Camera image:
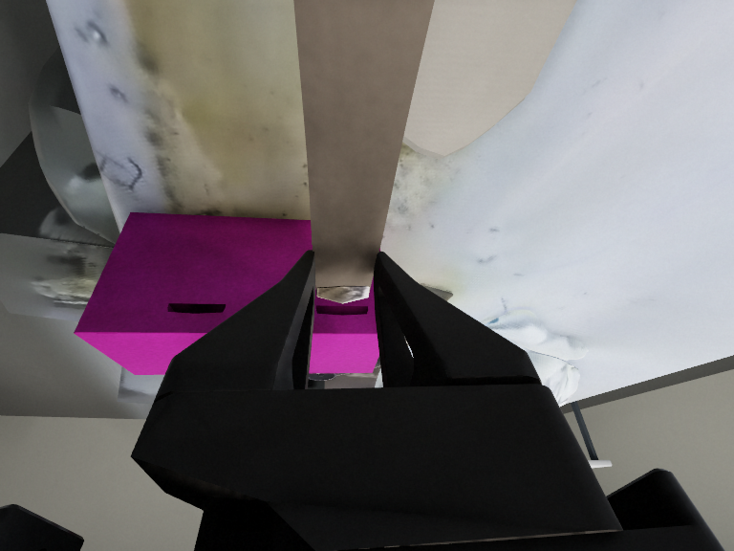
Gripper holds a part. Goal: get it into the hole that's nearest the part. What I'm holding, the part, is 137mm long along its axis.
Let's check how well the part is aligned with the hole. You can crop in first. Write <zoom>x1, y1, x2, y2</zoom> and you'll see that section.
<zoom>220, 140, 450, 370</zoom>
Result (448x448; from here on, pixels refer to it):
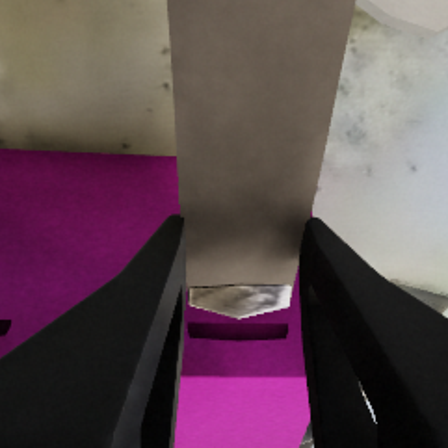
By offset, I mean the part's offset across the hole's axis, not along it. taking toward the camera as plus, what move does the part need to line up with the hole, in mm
-2.7 mm
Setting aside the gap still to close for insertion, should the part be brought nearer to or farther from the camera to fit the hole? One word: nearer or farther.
farther
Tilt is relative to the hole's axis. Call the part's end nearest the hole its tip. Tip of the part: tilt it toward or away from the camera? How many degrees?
Toward, 3°
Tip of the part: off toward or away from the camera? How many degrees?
Away, 3°
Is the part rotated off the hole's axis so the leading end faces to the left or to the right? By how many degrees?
1 degree right
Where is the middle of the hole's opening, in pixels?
(238, 332)
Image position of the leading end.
(238, 315)
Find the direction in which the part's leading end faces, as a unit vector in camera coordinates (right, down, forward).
[-0.09, 0.51, 0.86]
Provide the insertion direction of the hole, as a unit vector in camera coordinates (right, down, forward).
[-0.11, 0.55, 0.83]
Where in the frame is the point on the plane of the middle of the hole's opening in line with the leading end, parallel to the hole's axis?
(235, 340)
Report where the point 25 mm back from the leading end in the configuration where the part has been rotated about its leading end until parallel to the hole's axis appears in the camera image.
(244, 259)
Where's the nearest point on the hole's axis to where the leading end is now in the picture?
(241, 306)
